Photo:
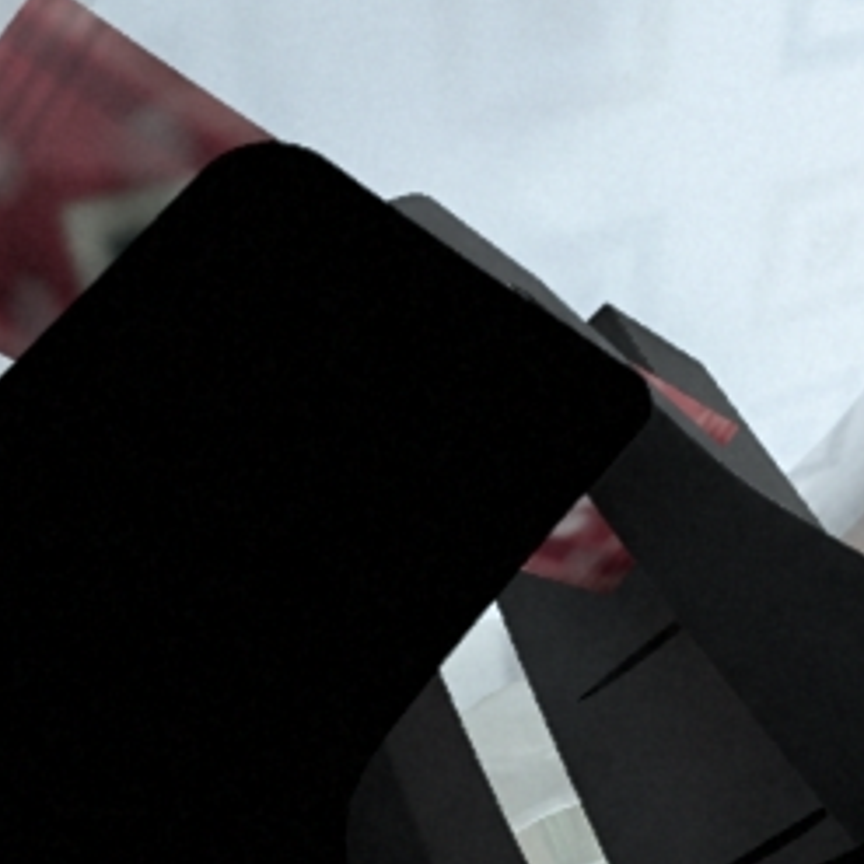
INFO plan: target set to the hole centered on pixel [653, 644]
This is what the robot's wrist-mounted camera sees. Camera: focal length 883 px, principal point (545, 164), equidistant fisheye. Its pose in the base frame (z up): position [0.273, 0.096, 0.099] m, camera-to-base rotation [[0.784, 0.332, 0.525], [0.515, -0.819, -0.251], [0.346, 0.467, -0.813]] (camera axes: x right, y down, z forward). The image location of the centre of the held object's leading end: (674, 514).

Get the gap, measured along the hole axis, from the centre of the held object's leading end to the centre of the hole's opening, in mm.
4.7 mm

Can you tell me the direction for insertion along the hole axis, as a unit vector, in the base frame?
[0.98, -0.21, 0.00]

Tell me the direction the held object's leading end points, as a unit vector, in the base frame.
[0.98, -0.21, 0.02]

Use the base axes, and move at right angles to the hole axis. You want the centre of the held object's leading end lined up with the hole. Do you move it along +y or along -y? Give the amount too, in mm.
-y, 12.9 mm

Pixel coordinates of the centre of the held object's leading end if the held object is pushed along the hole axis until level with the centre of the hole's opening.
(695, 522)

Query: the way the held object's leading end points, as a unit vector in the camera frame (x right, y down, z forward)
[0.66, 0.51, 0.55]

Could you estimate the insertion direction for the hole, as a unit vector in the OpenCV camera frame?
[0.66, 0.50, 0.57]

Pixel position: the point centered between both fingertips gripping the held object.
(373, 370)

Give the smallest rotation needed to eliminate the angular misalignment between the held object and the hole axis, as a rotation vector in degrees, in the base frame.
[0, 1, 0]

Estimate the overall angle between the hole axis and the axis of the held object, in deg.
0.9 degrees
